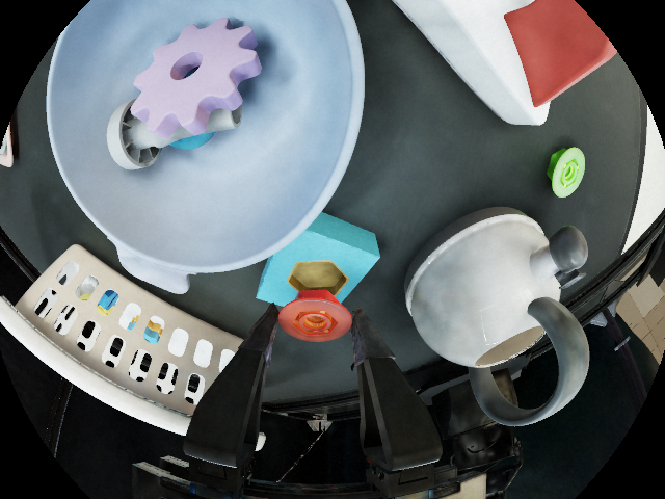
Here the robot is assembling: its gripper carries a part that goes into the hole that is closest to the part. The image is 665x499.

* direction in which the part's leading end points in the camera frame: [-0.01, -0.60, 0.80]
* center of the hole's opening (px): (317, 280)
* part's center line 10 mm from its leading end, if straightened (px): (315, 321)
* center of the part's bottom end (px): (315, 305)
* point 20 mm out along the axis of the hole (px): (316, 309)
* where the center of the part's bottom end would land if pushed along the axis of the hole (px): (316, 280)
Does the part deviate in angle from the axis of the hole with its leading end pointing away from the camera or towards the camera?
away
